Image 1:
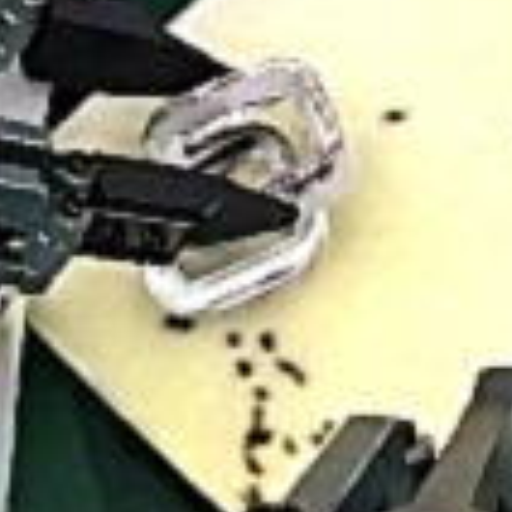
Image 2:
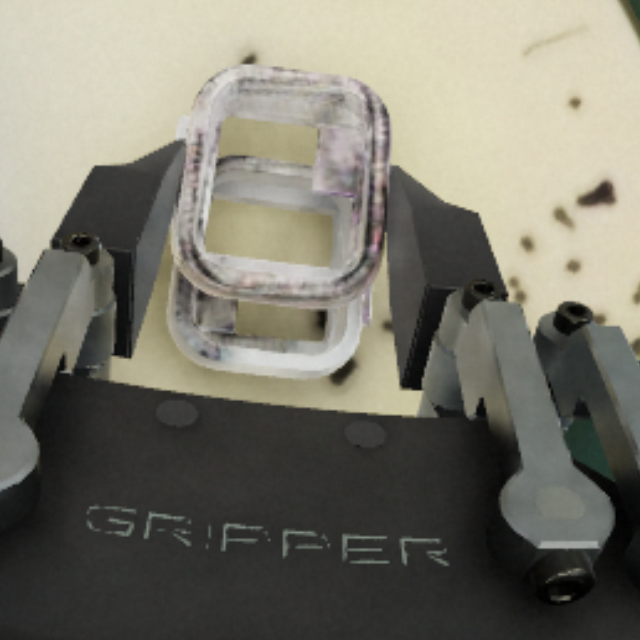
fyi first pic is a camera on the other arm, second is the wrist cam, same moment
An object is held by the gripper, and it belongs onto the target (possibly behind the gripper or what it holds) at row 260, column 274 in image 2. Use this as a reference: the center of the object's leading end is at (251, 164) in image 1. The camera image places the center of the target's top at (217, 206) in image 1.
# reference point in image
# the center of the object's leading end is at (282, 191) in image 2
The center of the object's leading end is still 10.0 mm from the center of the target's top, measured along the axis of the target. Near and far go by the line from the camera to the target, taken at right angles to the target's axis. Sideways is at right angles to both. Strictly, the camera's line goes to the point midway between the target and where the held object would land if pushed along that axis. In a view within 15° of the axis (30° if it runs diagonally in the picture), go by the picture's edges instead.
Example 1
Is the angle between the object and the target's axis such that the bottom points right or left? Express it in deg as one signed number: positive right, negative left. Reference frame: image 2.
7

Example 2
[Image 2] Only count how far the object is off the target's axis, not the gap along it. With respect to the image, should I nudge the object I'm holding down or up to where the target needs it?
down

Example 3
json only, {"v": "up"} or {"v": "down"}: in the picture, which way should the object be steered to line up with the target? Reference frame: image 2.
{"v": "down"}
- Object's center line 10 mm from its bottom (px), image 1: (240, 142)
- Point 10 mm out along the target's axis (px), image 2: (282, 250)
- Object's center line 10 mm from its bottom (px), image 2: (285, 177)
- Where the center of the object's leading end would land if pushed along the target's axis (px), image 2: (274, 203)
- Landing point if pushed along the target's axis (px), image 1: (261, 182)

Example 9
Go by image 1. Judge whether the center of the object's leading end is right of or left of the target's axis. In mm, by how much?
13 mm right

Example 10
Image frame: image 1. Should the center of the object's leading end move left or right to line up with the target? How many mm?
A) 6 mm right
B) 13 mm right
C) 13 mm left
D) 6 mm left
C
